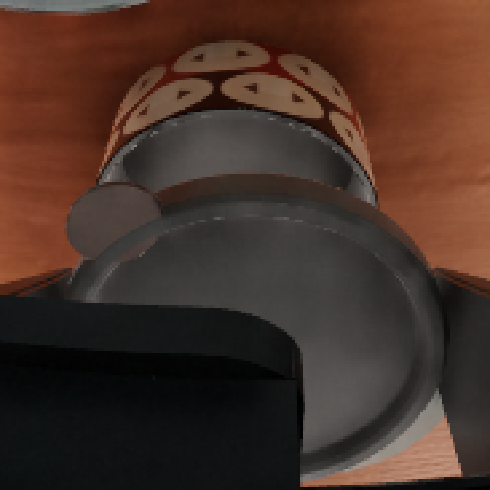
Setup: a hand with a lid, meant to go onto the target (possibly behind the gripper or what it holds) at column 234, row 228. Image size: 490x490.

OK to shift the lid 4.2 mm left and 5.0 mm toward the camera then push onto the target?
No. That move goes the wrong way. Swing the lid's rear end 9° away from the camera, pivoting on its leading end. Move the lid 4.2 mm left and 5.0 mm away from the camera. Then slide it straight on.
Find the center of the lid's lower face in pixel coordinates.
(253,331)
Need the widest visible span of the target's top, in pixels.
290
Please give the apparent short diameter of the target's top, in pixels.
218
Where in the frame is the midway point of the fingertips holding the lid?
(248,291)
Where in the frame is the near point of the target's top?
(237,106)
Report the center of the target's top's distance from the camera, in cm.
18.7 cm
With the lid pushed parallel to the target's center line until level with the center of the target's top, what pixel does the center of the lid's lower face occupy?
(254,211)
